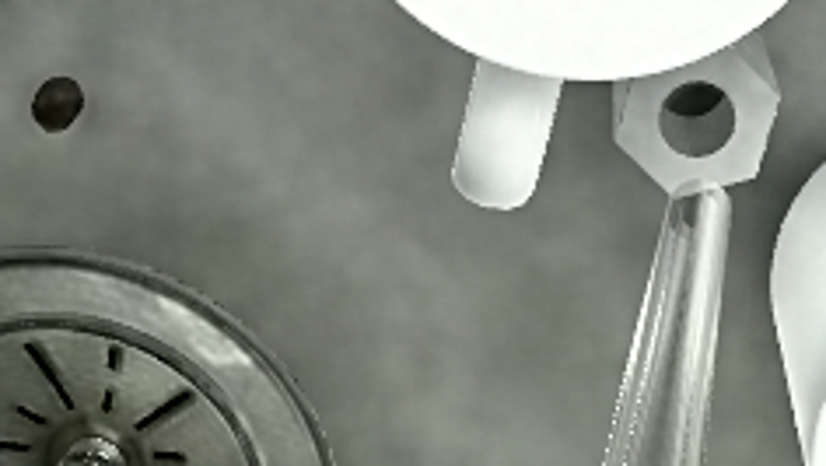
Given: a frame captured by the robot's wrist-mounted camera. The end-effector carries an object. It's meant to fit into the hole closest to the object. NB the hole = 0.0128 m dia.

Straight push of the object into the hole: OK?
No. Tilt the object's back end 4° right and 5° to the far side, pivoting on its leading end. Move the object 1.8 mm right and 7.6 mm to the near side. Then push it straight in.
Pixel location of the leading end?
(699, 210)
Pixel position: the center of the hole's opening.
(697, 119)
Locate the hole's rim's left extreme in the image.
(659, 126)
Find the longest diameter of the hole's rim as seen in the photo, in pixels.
78 px
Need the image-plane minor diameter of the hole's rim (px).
75 px
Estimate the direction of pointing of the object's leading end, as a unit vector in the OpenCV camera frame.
[0.11, -0.39, 0.92]
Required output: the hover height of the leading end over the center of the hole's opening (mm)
24.5 mm
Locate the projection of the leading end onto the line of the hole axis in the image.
(703, 162)
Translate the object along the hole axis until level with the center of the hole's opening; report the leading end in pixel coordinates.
(692, 165)
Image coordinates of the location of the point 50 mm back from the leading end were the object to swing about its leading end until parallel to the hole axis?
(716, 330)
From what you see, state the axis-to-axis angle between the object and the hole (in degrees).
6°
